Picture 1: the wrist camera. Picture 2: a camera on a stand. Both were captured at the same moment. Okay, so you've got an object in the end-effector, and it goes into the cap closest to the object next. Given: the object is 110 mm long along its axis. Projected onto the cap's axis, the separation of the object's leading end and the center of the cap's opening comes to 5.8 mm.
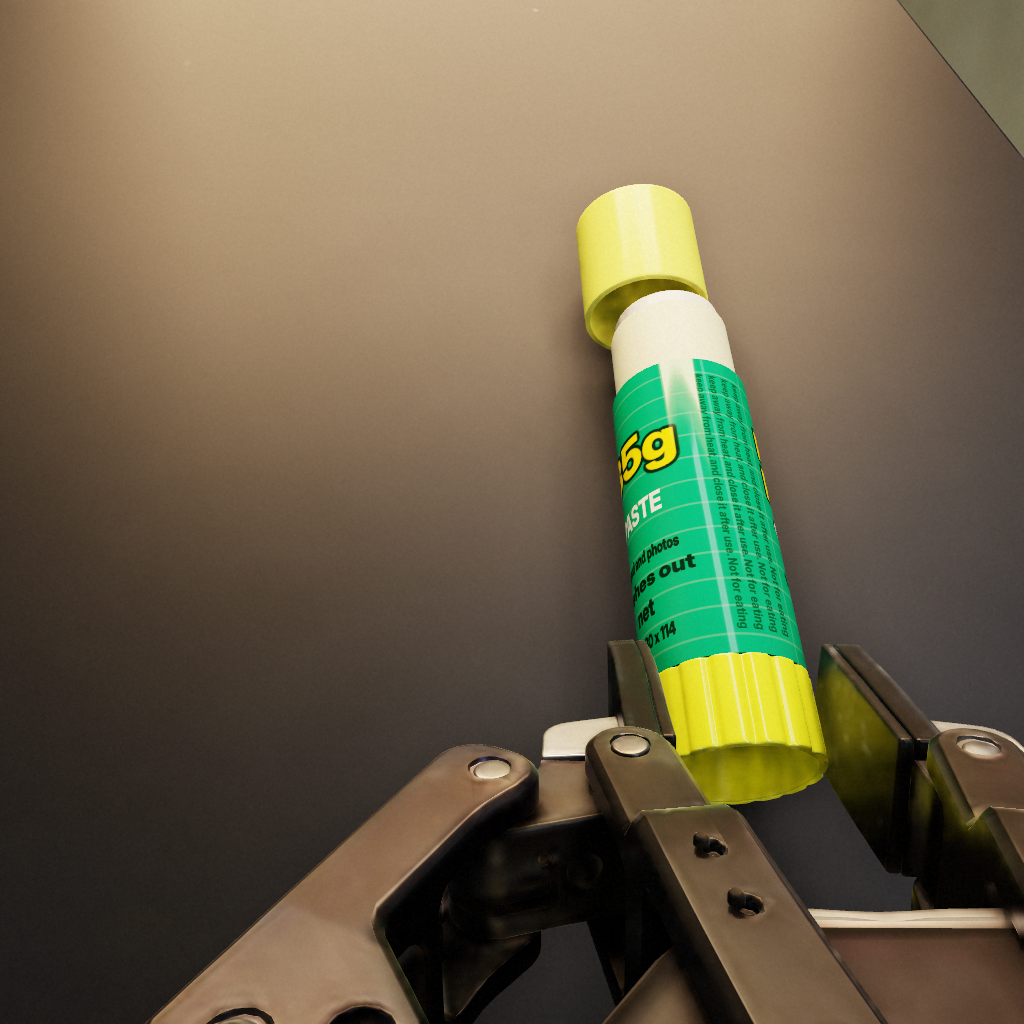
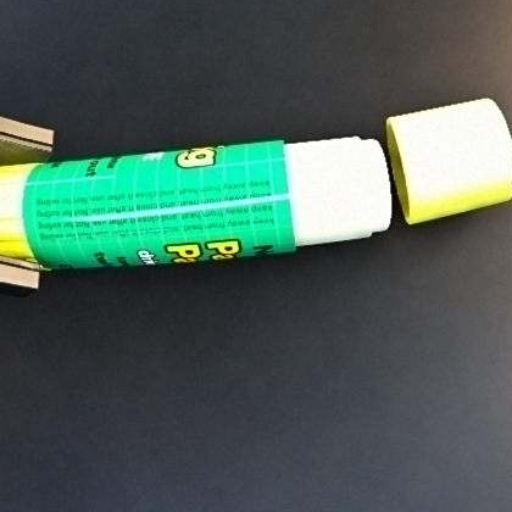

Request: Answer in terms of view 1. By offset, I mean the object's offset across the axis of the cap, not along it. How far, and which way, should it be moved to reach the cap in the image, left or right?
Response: 4.1 mm left
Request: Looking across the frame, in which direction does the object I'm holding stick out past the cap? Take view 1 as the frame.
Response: To the right.
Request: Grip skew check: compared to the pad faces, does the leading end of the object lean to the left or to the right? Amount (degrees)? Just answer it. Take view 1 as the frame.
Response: 2 deg left
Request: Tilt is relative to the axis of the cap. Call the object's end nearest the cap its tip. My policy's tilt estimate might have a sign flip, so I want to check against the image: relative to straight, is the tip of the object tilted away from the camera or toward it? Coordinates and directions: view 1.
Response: The tip is tilted away from the camera.
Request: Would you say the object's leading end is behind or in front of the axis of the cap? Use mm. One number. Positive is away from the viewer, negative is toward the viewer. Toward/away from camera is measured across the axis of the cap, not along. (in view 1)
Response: -1.8
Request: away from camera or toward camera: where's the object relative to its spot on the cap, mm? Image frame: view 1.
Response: toward camera, 1.8 mm
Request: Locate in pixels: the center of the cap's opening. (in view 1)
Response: (646, 316)
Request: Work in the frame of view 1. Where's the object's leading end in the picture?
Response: (666, 328)
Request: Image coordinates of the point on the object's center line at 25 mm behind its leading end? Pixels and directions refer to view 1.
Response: (678, 406)
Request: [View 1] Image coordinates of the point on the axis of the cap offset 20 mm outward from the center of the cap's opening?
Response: (656, 384)
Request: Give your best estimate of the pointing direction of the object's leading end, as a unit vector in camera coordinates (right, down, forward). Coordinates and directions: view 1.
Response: [-0.02, -0.81, 0.58]
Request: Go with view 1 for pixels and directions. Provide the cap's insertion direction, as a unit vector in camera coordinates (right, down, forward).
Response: [-0.05, -0.89, 0.46]
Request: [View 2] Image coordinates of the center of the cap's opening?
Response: (398, 171)
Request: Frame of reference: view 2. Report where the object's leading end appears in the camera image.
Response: (380, 184)
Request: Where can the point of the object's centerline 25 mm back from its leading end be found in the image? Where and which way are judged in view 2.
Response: (287, 195)
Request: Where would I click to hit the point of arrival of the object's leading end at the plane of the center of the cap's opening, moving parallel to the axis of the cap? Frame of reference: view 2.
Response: (401, 180)
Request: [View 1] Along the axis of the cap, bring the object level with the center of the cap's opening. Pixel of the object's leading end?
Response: (662, 309)
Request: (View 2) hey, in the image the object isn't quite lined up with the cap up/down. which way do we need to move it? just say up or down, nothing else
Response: up
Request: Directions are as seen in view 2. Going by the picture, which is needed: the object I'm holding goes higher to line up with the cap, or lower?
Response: higher
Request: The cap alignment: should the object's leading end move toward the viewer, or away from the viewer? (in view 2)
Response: Away
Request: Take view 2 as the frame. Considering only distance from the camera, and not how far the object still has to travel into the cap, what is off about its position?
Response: It is too close to the camera
